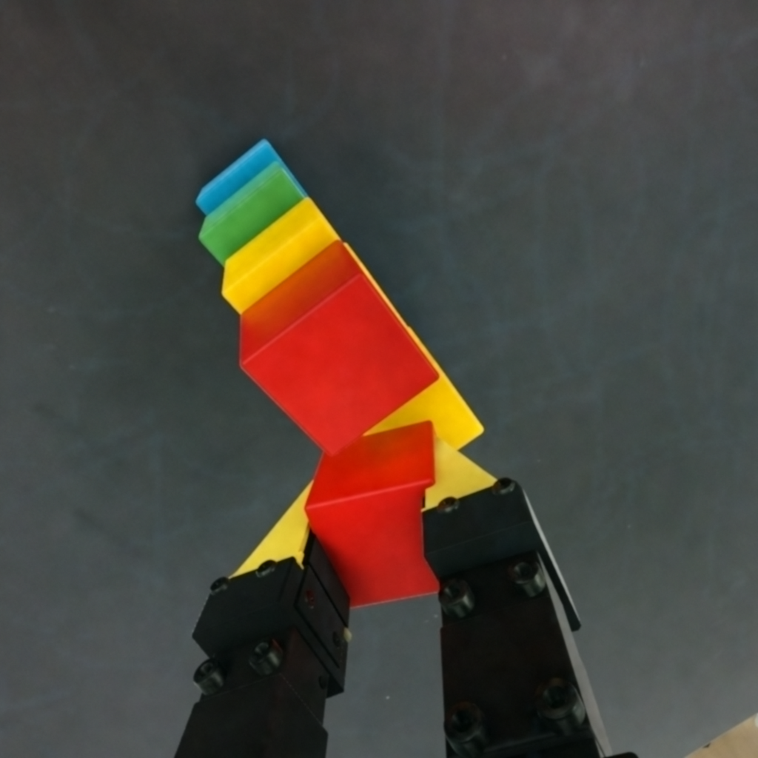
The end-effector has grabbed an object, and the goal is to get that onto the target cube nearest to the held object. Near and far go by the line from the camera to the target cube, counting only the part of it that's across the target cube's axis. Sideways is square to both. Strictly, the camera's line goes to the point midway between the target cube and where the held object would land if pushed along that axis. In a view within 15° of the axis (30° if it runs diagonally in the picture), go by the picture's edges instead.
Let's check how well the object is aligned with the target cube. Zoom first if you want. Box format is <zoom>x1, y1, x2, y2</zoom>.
<zoom>160, 300, 560, 700</zoom>
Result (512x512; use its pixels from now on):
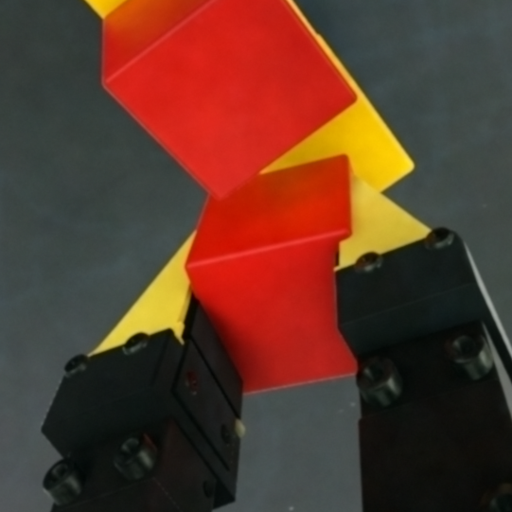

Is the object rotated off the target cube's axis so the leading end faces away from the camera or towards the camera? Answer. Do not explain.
away

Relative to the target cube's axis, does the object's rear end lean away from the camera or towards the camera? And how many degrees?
towards, 12°

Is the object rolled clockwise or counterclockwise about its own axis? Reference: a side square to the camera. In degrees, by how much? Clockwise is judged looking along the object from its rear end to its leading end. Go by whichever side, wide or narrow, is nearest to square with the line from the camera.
counterclockwise, 22°

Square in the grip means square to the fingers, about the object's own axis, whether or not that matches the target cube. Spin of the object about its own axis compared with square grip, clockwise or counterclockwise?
clockwise

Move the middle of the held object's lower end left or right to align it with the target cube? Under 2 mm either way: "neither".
right

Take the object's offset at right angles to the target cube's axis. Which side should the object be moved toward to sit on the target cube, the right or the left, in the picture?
right

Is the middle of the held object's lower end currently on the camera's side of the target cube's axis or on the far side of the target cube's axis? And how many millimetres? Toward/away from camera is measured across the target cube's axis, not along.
far side, 3.1 mm

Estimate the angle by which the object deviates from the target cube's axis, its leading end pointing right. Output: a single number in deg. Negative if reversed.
14

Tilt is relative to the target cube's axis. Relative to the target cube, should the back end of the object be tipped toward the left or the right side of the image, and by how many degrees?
Toward the right side, 14 degrees

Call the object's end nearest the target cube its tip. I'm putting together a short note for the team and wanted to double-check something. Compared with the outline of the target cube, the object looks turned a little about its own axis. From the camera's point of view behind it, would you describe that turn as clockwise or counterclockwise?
Clockwise

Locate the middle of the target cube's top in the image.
(332, 165)

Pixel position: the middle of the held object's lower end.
(298, 227)

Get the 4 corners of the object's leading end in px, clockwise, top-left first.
(210, 183), (347, 150), (383, 270), (254, 297)

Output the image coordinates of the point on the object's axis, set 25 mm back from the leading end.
(291, 301)

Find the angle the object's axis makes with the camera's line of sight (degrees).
32°

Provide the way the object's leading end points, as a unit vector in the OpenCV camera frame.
[0.08, -0.36, 0.93]

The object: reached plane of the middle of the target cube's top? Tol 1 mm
no

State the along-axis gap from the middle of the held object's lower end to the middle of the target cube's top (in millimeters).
10.9 mm

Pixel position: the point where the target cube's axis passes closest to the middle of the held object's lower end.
(347, 192)

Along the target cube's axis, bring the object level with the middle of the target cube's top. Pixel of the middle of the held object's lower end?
(287, 199)
